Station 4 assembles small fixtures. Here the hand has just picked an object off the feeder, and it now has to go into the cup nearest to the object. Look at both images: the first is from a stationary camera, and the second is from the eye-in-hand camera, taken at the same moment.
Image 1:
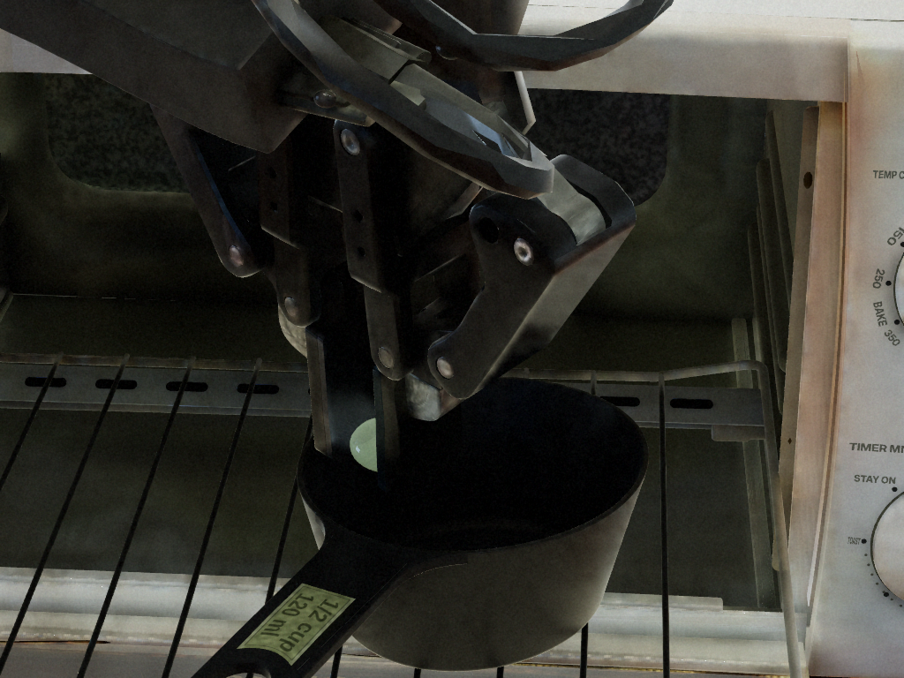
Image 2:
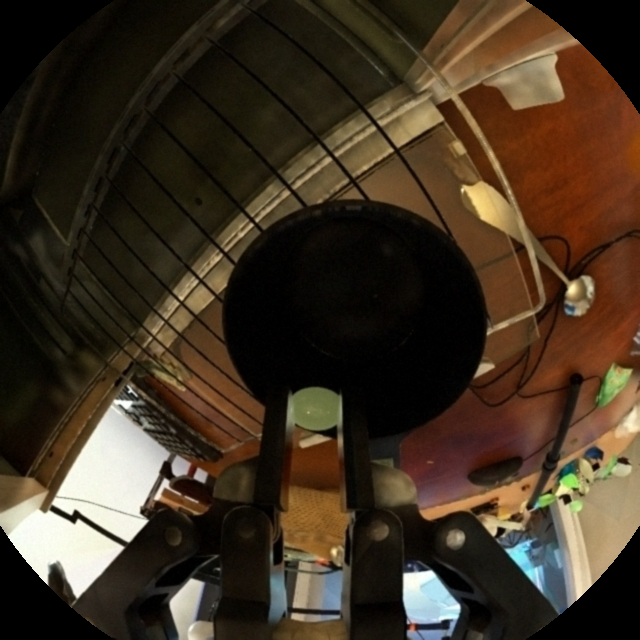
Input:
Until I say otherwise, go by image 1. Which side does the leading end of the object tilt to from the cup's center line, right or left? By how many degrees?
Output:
left, 4°

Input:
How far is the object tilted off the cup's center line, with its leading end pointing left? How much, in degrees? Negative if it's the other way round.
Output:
4

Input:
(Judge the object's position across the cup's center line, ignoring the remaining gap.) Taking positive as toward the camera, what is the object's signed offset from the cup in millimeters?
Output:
+4.0 mm

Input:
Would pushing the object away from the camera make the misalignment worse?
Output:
No

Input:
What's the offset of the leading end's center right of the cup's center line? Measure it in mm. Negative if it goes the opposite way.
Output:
-20.9

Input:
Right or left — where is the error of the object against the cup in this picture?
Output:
Left

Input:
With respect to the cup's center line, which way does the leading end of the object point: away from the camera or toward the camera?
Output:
away
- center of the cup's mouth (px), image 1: (474, 459)
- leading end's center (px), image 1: (387, 458)
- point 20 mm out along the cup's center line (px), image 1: (475, 385)
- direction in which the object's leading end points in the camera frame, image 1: [-0.08, 0.88, 0.47]
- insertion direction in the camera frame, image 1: [-0.01, 0.90, 0.43]
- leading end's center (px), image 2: (316, 401)
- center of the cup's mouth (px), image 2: (357, 362)
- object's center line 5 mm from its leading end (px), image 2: (316, 412)
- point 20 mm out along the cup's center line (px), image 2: (357, 416)
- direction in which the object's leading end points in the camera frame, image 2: [0.01, -0.54, 0.84]
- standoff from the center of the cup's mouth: 2.3 mm
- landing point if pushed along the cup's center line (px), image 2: (317, 396)
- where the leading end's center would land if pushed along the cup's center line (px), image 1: (387, 467)

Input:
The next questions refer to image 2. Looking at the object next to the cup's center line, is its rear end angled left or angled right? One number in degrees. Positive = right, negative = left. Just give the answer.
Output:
5

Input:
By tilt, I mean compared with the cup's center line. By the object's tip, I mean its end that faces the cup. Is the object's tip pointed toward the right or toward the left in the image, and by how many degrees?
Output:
Toward the left, 5°
